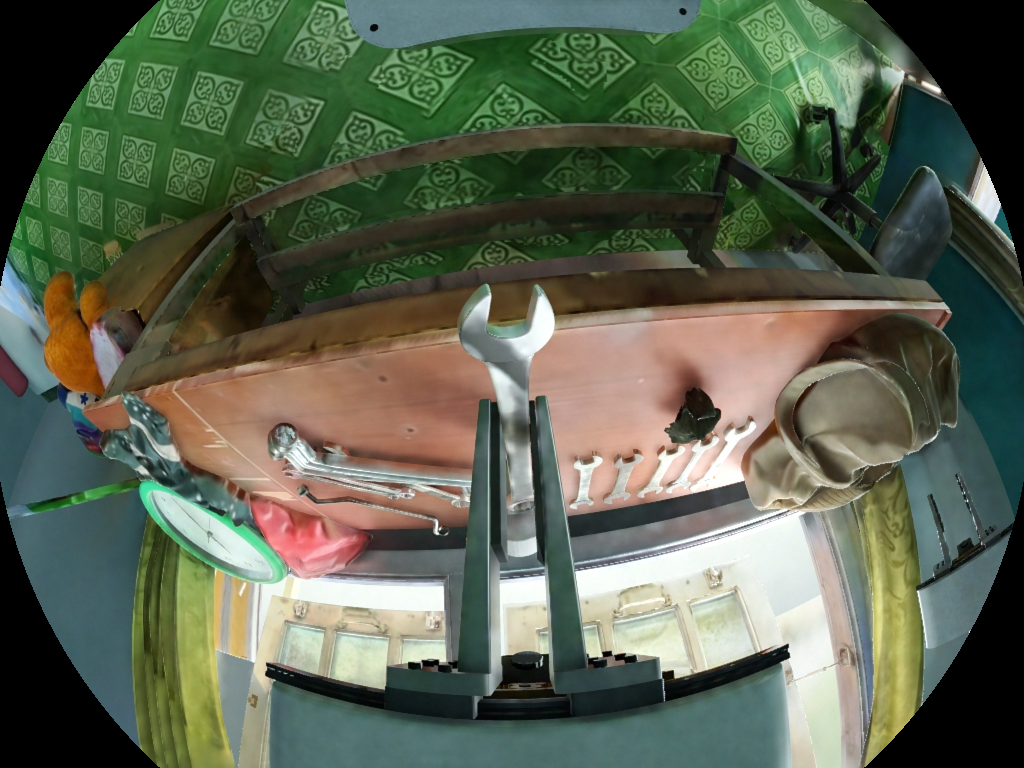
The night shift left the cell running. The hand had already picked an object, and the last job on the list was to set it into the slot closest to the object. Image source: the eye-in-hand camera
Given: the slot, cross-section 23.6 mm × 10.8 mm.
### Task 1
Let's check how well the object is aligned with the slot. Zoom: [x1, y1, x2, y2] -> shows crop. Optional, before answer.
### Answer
[470, 430, 570, 530]
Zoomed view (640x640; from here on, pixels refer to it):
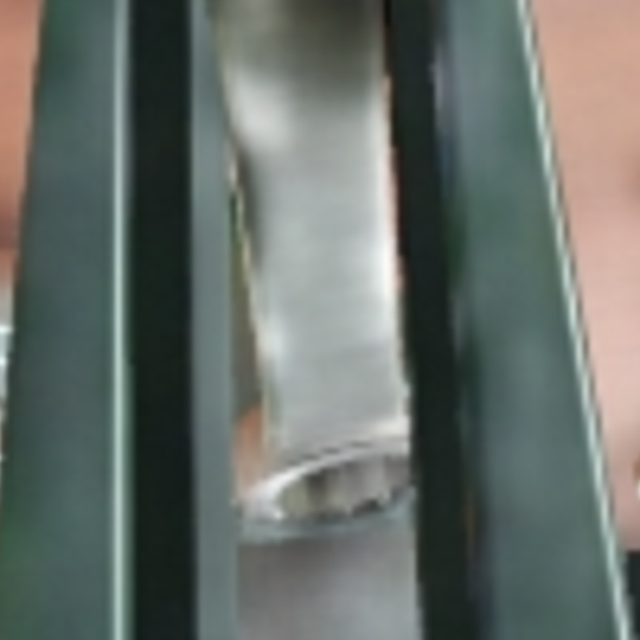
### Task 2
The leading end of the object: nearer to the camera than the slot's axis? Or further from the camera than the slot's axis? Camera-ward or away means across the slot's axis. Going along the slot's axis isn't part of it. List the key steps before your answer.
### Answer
Leading end at [341, 490], slot at [297, 484]
Gap along the axis ≈ 4.5 mm
Pushed straight in, it lands at [342, 505]
Its miss has a component of 25.6 px nearer to the camera
Scale that way ≈ 9.88 px/mm
Offset = 25.6 / 9.88 = 2.6 mm
Final answer: Nearer
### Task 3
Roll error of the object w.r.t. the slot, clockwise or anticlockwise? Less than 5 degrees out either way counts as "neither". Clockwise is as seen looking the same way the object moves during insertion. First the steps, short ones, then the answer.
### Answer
Across its leading end, its midline runs from [286, 503] to [396, 477]
Matched to the slot, that would run from [284, 496] to [397, 484]
So it's rolled about 8° anticlockwise
Final answer: Anticlockwise
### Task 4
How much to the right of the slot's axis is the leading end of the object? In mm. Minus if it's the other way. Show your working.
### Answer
Leading end at [341, 490], slot at [297, 484]
Gap along the axis ≈ 4.5 mm
Pushed straight in, it lands at [342, 505]
Its miss has a component of 42.7 px to the right
Scale that way ≈ 10.67 px/mm
Offset = 42.7 / 10.67 = 4.0 mm
Final answer: 4.0
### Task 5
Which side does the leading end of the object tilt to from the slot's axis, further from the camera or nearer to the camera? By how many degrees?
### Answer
1 degree nearer
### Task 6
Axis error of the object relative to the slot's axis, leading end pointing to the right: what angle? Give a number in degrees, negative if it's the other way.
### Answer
0
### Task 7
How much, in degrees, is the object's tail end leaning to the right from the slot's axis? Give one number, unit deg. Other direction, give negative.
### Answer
0
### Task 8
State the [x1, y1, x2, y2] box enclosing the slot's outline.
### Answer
[168, 418, 429, 549]
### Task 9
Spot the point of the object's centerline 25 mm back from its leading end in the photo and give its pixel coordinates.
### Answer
[332, 388]
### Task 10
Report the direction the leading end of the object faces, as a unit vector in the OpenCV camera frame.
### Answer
[0.06, 0.63, 0.77]
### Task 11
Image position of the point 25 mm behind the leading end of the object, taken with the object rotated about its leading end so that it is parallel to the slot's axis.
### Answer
[334, 391]
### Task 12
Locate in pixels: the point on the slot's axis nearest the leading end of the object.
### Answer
[295, 468]
